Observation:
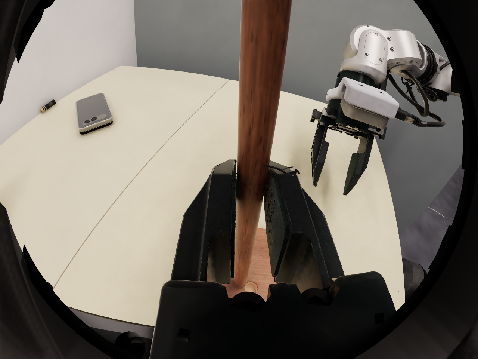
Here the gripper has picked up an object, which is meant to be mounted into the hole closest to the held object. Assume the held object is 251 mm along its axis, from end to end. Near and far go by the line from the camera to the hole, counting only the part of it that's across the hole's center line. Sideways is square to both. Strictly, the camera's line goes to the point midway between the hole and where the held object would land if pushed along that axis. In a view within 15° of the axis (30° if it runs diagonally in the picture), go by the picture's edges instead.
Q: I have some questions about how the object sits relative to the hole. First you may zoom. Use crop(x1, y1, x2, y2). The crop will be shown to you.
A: crop(190, 220, 290, 320)
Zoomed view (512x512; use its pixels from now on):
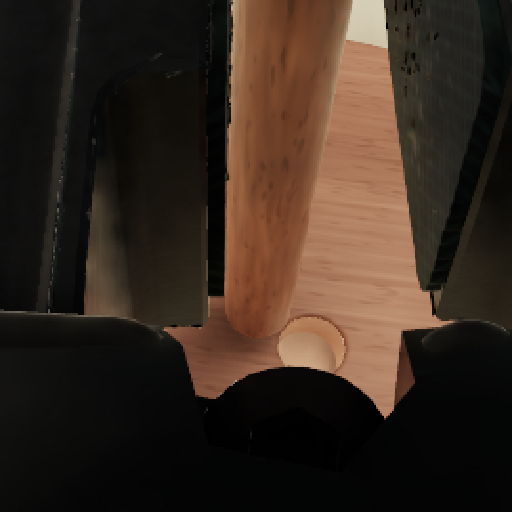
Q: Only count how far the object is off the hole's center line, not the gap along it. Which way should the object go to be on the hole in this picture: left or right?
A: right
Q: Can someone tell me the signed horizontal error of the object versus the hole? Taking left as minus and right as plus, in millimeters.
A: -12.0 mm
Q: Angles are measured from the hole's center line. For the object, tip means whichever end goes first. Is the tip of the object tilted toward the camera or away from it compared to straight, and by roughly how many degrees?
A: Away from the camera, 6°
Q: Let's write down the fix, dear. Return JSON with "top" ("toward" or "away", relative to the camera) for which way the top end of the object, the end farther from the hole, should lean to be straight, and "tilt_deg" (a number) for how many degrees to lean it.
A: {"top": "away", "tilt_deg": 6}
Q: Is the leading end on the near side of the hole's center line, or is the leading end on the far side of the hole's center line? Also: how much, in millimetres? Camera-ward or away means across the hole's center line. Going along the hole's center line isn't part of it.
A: 1.0 mm to the far side
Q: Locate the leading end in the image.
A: [258, 308]
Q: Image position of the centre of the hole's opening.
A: [312, 346]
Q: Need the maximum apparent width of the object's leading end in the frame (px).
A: 65
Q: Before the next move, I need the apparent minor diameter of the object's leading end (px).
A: 60
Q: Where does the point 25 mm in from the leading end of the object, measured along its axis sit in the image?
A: [262, 269]
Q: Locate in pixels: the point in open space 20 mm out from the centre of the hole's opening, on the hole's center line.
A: [329, 310]
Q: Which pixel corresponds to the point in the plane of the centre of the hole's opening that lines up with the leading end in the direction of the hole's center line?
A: [254, 318]
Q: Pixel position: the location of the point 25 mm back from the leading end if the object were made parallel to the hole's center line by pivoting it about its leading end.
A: [274, 258]
